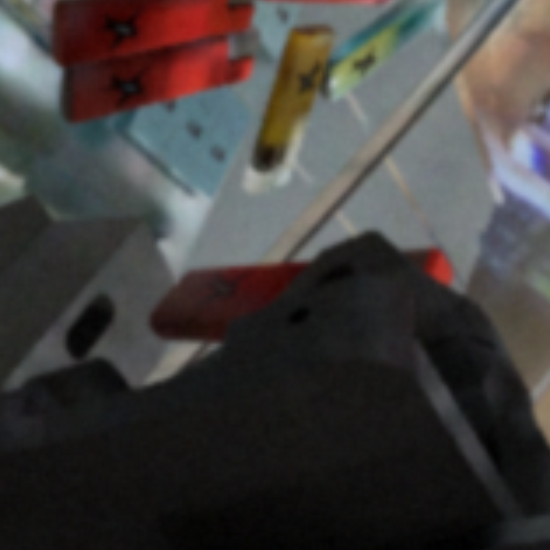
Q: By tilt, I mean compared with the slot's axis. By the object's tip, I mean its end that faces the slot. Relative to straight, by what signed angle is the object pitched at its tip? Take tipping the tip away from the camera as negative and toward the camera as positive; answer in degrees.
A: -14°
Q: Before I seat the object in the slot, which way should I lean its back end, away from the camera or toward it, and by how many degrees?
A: Away from the camera, by 14 degrees.
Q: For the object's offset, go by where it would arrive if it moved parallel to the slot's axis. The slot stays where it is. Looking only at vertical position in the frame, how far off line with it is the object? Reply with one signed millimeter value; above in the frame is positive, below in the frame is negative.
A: +7.2 mm
